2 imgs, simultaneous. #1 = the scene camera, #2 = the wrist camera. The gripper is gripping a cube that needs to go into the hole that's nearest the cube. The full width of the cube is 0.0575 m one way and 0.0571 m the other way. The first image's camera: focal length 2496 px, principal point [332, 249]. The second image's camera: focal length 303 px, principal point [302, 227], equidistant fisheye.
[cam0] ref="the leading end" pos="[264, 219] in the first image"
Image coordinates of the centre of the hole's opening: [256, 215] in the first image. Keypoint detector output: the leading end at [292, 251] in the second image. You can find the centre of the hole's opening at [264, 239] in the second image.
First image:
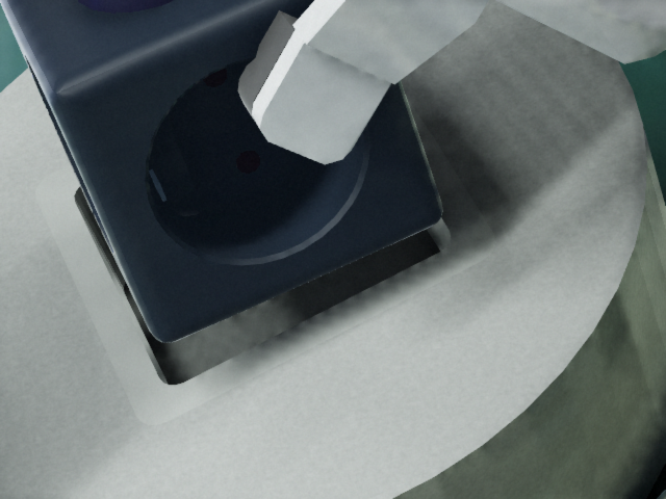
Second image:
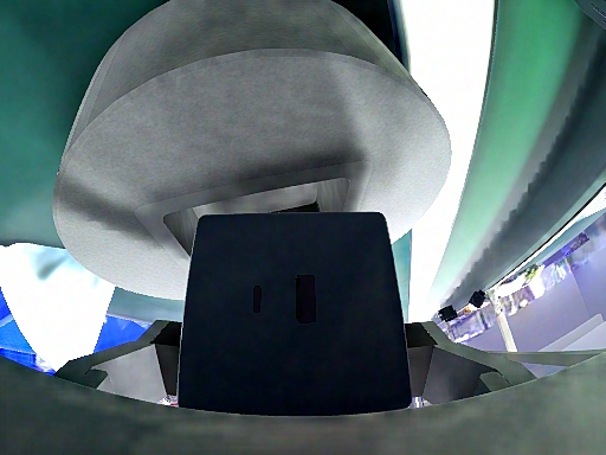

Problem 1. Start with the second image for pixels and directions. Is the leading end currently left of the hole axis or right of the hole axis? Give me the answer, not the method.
right
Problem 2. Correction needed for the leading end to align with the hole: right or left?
left
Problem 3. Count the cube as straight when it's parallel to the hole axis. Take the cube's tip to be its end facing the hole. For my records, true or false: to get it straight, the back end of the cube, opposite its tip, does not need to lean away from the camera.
False
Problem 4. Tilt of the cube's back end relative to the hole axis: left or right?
left
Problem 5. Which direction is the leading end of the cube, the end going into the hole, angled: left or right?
right
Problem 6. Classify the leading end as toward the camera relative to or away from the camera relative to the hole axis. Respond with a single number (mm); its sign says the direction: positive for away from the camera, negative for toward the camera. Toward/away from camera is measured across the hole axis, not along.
-0.1
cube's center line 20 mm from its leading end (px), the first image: [230, 133]
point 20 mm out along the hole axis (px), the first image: [224, 146]
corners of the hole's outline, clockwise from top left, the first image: [69, 190], [339, 54], [459, 242], [165, 391]
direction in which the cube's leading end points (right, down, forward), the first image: [0.29, 0.78, 0.55]
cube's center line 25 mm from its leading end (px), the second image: [293, 317]
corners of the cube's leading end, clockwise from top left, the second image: [200, 210], [381, 207], [353, 277], [233, 279]
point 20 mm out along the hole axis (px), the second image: [275, 288]
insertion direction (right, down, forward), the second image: [-0.24, -0.86, 0.45]
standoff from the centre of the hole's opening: 7.5 mm
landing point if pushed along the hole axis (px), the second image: [288, 233]
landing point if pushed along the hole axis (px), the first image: [275, 244]
